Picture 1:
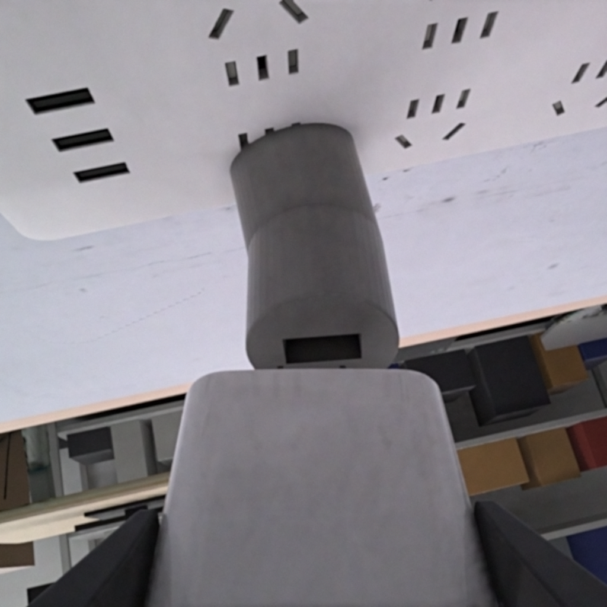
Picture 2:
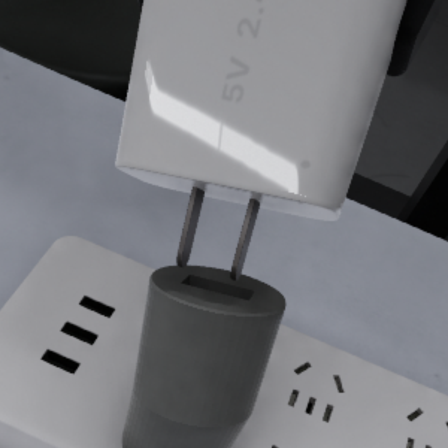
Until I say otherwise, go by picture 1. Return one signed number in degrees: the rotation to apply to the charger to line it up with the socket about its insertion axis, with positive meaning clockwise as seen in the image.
-5
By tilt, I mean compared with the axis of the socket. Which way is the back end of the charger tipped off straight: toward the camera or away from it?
The back end is tipped toward the camera.
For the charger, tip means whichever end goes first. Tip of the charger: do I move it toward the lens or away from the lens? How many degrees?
Toward the lens, 13°
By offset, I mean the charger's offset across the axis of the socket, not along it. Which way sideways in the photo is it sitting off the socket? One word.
left
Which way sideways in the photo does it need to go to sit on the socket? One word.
right
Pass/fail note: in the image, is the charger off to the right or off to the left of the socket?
Off to the left
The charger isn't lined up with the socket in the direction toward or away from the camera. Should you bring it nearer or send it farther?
Nearer
